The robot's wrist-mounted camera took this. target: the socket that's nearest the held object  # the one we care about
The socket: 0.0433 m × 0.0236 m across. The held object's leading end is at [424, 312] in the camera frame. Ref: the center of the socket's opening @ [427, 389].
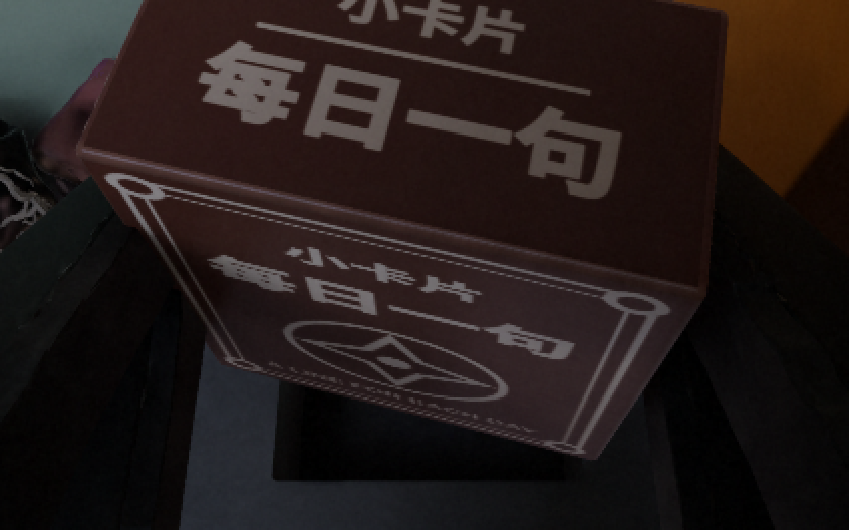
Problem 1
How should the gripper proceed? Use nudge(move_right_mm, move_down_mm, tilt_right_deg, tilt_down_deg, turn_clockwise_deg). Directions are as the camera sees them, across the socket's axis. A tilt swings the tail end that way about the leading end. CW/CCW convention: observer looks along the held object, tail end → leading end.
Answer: nudge(-0.8, -4.5, -1, -2, -13)

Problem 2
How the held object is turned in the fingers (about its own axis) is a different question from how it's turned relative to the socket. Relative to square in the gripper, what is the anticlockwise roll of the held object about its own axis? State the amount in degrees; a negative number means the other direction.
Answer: -14

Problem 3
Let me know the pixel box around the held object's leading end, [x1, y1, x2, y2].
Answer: [216, 184, 622, 463]

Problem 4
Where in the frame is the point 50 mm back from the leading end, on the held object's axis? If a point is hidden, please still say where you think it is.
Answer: [415, 109]

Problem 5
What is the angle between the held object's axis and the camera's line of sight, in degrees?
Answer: 15°

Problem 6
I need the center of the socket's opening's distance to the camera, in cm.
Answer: 17.2 cm

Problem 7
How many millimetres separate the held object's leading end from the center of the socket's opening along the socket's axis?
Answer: Can't tell exactly when looking along the axis: roughly 36 to 54 mm. A look from the side would settle it.

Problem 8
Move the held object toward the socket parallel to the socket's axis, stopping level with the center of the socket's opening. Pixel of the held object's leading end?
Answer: [433, 423]

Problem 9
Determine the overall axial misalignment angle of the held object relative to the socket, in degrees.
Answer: 2°
